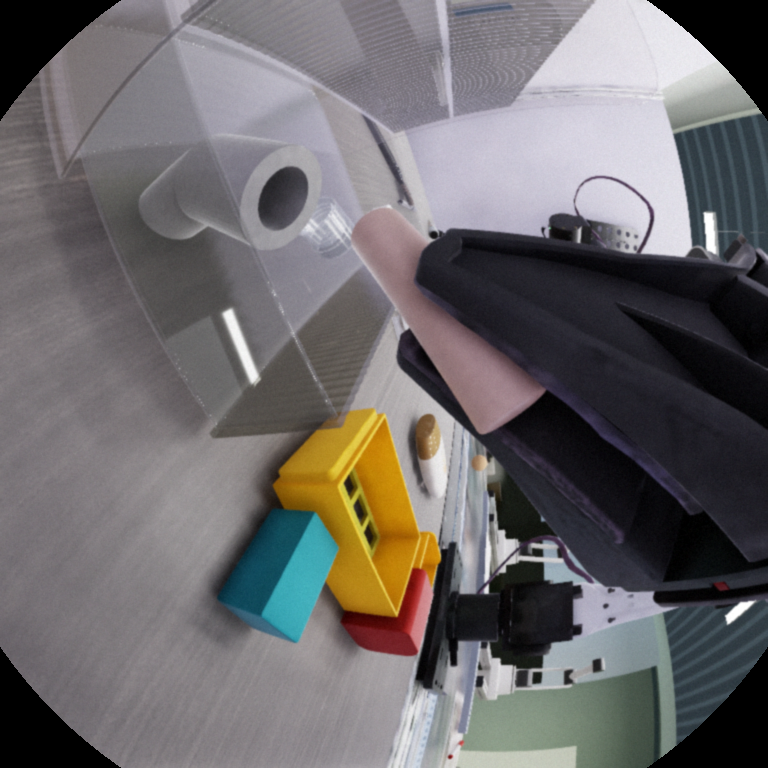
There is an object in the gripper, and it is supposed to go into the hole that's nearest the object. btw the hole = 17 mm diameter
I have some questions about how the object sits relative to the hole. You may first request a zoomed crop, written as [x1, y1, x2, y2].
[260, 100, 640, 480]
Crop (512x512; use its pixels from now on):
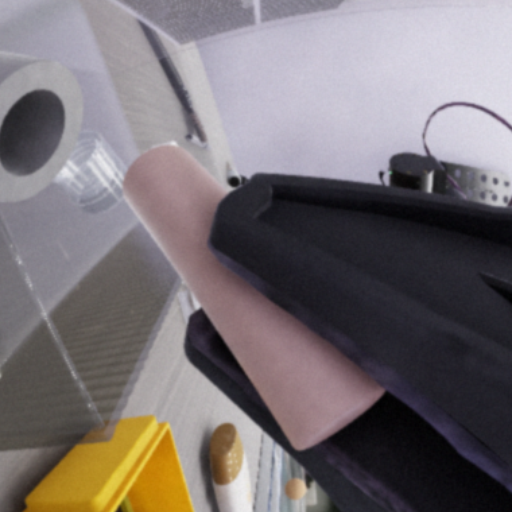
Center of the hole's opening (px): (33, 133)
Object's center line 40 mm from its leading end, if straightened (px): (398, 309)
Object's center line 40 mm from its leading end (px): (323, 390)
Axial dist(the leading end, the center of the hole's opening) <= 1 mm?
No
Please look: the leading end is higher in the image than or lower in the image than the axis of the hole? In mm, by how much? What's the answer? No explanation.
Higher, 1 mm
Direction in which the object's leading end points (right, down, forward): [-0.46, -0.80, 0.39]
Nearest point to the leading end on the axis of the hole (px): (157, 181)
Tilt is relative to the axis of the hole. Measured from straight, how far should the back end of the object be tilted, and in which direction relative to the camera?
24.6°, away from the camera
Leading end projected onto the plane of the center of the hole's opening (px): (34, 130)
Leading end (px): (159, 178)
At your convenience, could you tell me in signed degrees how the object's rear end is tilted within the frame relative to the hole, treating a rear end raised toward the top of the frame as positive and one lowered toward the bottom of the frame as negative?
-17.4°
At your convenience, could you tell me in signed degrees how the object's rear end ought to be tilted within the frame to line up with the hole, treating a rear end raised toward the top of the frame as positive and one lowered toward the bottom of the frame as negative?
+17.4°
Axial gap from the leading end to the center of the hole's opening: 27 mm
